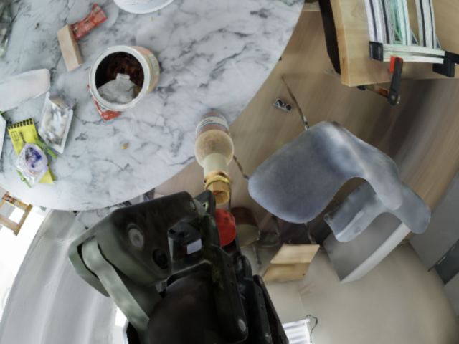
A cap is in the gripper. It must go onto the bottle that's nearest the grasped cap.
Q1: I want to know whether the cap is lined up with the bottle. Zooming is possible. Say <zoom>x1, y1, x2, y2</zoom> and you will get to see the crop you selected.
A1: <zoom>160, 160, 260, 260</zoom>
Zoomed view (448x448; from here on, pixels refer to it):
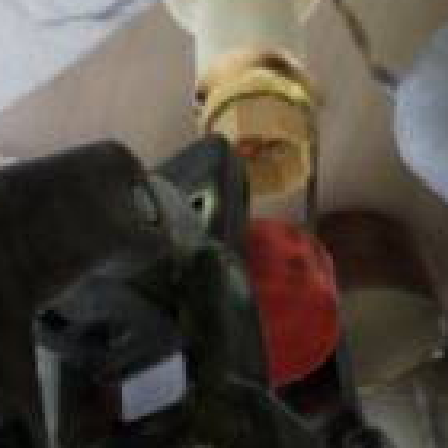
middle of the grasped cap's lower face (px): [256, 278]
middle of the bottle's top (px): [263, 165]
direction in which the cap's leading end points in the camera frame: [-0.11, -0.42, 0.90]
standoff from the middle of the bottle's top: 34.4 mm
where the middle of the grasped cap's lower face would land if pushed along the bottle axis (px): [242, 142]
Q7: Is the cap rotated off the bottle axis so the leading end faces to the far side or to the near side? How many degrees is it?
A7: 9.3° to the far side
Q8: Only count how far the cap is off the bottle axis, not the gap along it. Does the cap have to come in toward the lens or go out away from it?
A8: out
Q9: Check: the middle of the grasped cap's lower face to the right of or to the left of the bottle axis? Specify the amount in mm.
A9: 3.5 mm left
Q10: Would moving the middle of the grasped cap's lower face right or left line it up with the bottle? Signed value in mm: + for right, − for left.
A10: 3.5
